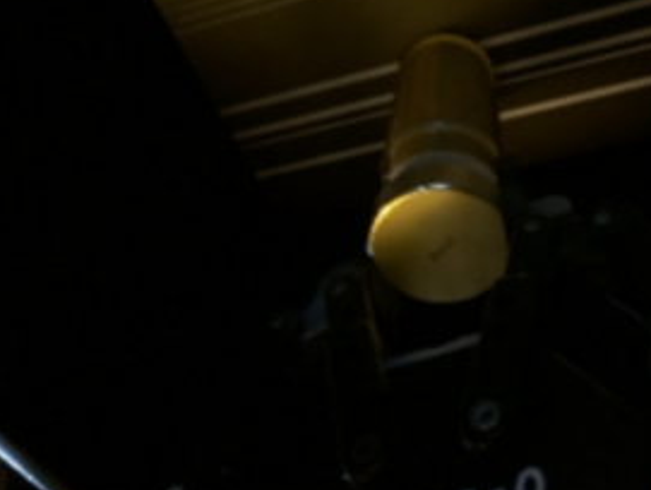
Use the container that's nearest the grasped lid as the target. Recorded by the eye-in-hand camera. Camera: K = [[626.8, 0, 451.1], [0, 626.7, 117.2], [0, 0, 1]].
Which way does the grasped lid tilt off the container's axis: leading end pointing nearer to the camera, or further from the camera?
further

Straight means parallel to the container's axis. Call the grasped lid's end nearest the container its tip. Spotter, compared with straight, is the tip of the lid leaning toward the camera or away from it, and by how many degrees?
Away from the camera, 5°
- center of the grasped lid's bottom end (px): (442, 221)
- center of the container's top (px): (443, 177)
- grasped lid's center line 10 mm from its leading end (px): (441, 241)
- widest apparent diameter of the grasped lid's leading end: 141 px
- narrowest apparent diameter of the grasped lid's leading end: 113 px
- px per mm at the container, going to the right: 2.9
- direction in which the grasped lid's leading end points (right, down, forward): [0.00, -0.47, 0.88]
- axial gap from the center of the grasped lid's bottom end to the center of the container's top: 23.2 mm
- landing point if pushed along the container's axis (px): (443, 175)
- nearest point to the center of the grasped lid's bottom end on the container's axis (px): (442, 222)
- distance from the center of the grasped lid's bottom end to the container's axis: 0.5 mm
